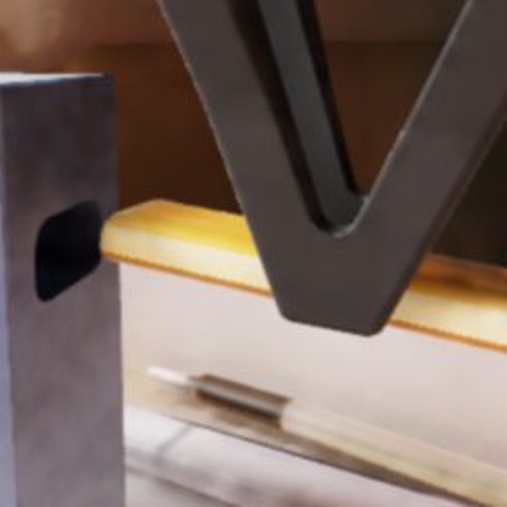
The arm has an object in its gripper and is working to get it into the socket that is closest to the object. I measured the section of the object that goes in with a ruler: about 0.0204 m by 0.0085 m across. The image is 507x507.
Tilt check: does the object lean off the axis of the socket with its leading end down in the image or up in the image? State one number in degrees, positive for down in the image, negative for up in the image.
-7
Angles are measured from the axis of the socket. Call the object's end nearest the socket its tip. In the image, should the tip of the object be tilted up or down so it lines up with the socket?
down
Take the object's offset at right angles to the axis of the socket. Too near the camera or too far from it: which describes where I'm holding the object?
Too far from it.
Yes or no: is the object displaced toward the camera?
No
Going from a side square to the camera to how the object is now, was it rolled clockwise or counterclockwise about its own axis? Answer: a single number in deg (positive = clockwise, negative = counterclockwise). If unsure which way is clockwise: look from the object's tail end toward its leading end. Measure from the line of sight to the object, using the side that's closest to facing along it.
-16
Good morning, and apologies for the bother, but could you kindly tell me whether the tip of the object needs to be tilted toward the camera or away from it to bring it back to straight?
Toward
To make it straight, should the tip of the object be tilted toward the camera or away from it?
The tip should be tilted 3° toward the camera.
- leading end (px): [122, 225]
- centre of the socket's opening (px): [71, 246]
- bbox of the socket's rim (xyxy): [34, 198, 102, 301]
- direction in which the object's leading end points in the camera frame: [-0.93, -0.16, 0.34]
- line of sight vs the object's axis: 65°
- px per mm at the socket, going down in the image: 5.8
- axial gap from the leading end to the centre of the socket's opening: 8 mm
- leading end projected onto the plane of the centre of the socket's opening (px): [79, 223]
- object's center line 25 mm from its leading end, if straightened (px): [264, 235]
